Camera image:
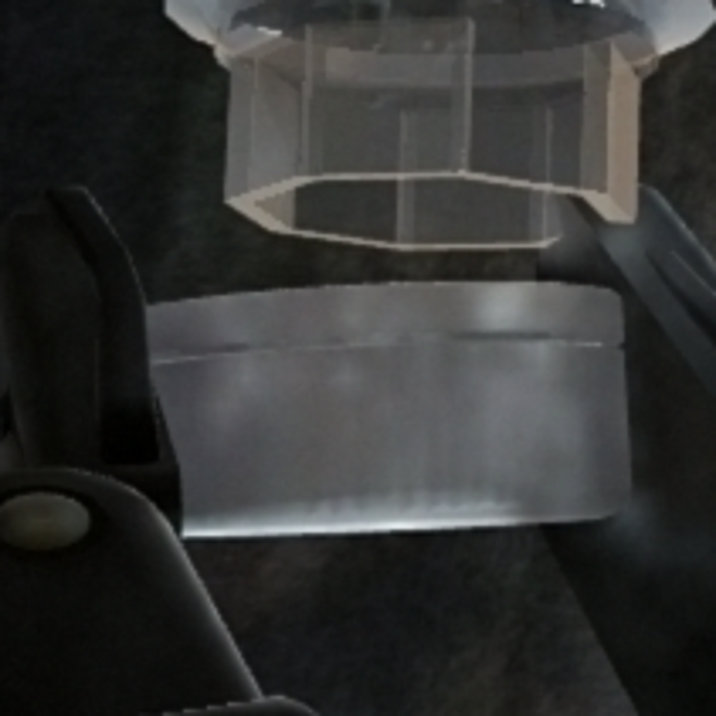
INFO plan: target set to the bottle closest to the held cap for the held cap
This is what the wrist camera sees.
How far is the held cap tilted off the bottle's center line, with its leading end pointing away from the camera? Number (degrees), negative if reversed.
-4

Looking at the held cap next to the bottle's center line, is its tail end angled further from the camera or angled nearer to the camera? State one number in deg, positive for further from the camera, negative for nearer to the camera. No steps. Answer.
4

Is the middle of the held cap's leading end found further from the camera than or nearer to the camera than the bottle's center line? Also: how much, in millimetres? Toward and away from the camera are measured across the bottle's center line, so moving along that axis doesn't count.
nearer, 3 mm

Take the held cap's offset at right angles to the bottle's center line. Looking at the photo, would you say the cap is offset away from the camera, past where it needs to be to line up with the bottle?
No

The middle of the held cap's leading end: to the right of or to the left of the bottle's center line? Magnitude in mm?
left, 4 mm

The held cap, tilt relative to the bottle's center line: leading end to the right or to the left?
left

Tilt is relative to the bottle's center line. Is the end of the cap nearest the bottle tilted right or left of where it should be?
left
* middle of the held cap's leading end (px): x=359, y=309
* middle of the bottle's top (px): x=431, y=214
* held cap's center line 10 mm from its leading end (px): x=368, y=488
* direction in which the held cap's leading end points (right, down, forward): [-0.04, -0.99, 0.10]
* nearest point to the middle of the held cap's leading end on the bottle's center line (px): x=427, y=320
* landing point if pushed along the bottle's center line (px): x=363, y=200
